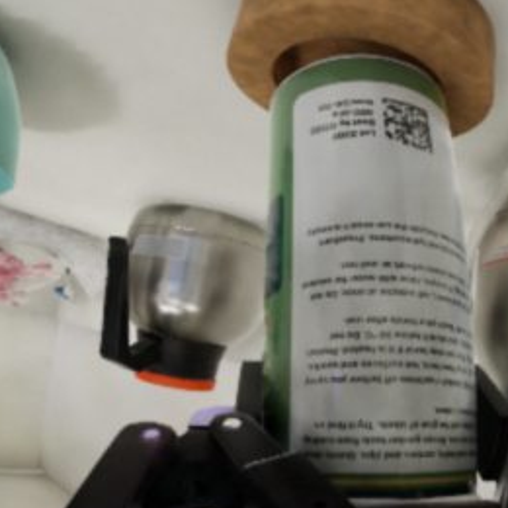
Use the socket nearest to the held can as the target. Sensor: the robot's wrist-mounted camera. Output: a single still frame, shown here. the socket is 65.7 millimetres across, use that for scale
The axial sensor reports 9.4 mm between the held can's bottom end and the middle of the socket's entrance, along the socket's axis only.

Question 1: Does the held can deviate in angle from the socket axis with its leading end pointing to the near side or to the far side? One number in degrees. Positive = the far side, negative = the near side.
+10
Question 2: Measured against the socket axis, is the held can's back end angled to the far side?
no
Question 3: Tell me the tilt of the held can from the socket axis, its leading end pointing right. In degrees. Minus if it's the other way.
-10
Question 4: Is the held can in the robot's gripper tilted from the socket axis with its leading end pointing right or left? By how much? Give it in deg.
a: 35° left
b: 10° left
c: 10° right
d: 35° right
b
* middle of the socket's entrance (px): [358, 88]
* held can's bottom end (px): [357, 109]
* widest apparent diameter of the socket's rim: 176 px
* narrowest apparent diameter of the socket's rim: 86 px
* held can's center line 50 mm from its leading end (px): [364, 231]
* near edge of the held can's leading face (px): [363, 51]
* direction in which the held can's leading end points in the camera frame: [0.03, -0.98, 0.21]
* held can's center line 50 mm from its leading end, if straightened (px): [335, 236]
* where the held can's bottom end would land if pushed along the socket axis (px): [361, 88]
